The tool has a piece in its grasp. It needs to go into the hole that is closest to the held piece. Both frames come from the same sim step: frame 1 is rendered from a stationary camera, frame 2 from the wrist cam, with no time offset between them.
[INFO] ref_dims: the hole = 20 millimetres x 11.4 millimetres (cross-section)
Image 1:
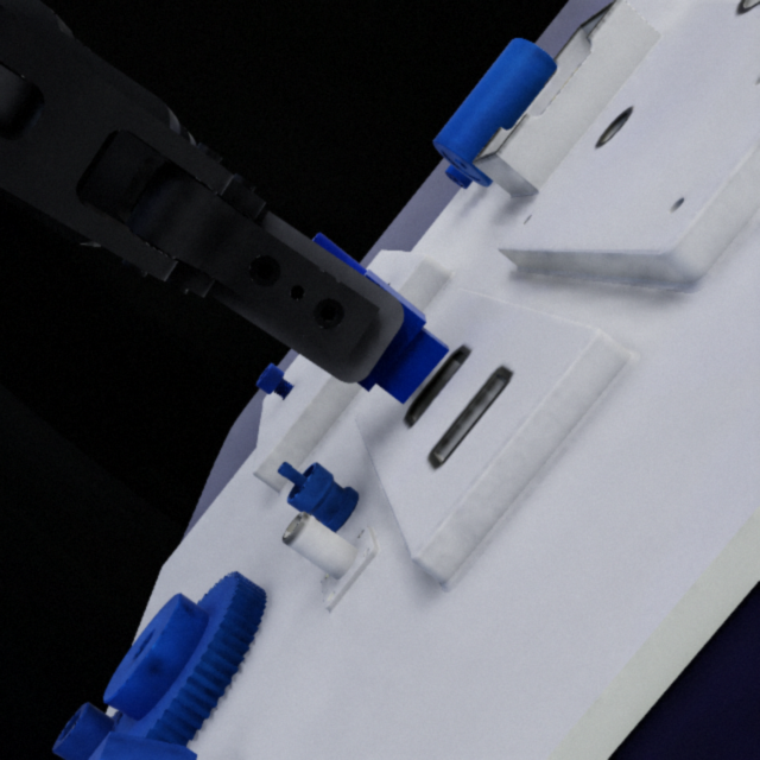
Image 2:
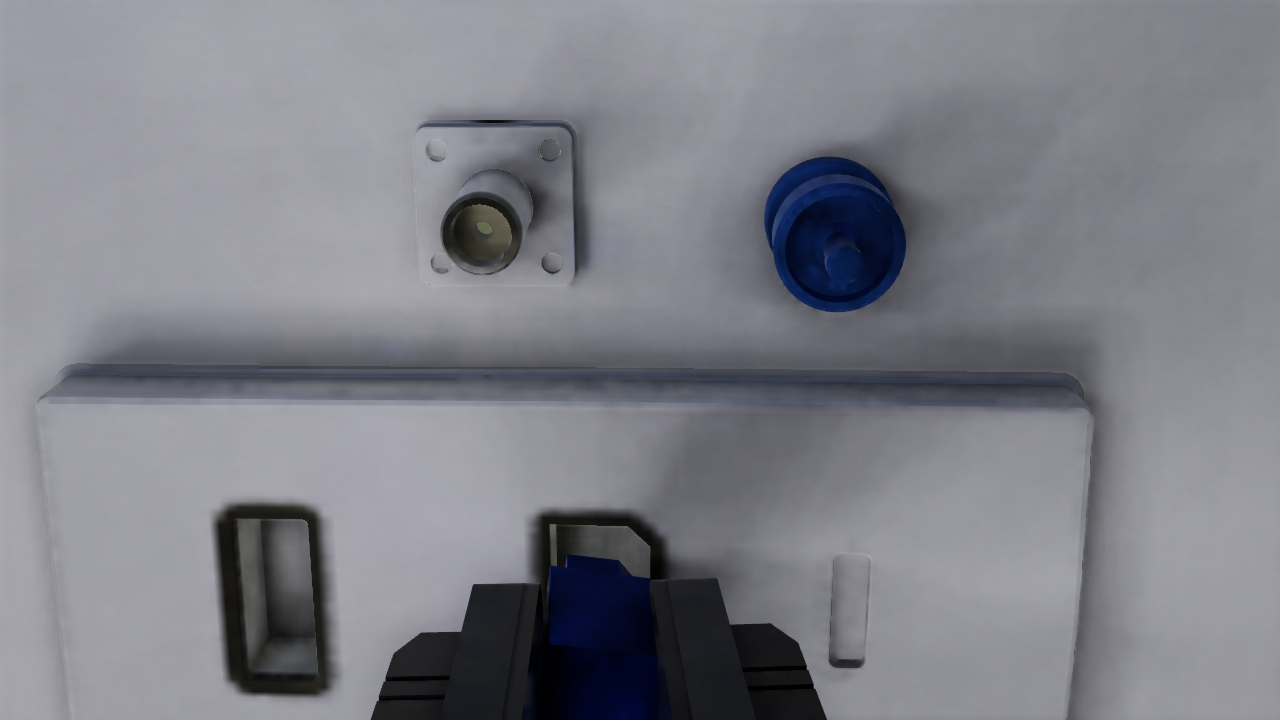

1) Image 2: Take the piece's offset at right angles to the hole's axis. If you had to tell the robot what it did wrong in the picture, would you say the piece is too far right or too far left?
I'd say it's too far left.

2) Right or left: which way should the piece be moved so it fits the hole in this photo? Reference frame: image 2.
right

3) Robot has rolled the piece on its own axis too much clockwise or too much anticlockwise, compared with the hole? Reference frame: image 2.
clockwise

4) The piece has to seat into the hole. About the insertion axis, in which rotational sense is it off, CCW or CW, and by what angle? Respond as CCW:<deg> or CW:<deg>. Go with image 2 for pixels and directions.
CW:8

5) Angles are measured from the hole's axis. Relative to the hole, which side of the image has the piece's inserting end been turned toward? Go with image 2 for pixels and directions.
Left

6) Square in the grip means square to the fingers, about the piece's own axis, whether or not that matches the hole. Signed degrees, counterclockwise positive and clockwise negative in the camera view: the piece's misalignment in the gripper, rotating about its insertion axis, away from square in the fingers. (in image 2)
-9°

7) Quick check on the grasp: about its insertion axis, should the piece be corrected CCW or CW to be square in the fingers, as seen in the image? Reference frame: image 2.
CCW
